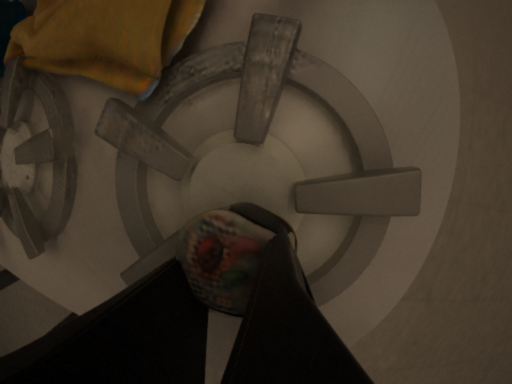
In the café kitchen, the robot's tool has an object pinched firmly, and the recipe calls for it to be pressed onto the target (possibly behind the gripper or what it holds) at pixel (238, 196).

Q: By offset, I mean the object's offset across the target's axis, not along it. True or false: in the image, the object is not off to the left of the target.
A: True
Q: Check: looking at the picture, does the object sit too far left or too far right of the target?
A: Too far right
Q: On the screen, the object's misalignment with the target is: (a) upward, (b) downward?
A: (b) downward
